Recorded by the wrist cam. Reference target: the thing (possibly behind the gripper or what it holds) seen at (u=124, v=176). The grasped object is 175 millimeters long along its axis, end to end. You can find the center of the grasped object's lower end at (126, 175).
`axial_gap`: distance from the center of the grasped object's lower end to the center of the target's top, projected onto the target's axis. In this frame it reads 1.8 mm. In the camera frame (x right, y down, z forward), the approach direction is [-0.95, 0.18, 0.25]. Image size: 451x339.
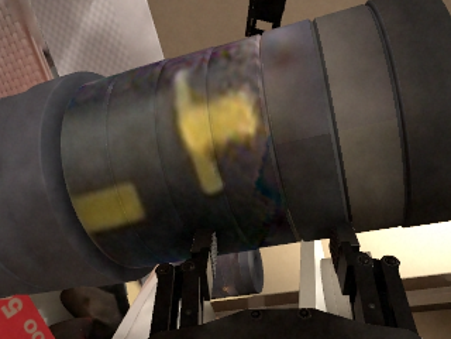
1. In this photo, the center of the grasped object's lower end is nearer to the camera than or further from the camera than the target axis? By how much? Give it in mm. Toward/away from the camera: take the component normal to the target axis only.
further, 0.5 mm
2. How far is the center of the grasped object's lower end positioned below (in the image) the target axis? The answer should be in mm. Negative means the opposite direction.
-0.3
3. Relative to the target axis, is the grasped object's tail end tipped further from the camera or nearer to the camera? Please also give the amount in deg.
further, 1°
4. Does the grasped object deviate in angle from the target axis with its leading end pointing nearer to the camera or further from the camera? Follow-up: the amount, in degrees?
nearer, 1°
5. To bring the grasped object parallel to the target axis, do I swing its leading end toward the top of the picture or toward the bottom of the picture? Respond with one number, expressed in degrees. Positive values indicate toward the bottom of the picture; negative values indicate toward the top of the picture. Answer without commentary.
0
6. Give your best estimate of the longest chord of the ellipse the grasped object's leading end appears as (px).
192 px
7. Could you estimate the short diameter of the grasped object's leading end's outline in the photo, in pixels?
102 px
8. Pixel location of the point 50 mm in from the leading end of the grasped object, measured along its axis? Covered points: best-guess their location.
(202, 159)
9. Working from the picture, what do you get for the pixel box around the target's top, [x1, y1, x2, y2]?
[41, 71, 173, 280]
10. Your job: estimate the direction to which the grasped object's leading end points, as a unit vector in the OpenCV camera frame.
[-0.96, 0.18, 0.23]
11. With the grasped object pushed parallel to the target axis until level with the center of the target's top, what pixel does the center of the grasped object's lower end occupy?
(124, 176)
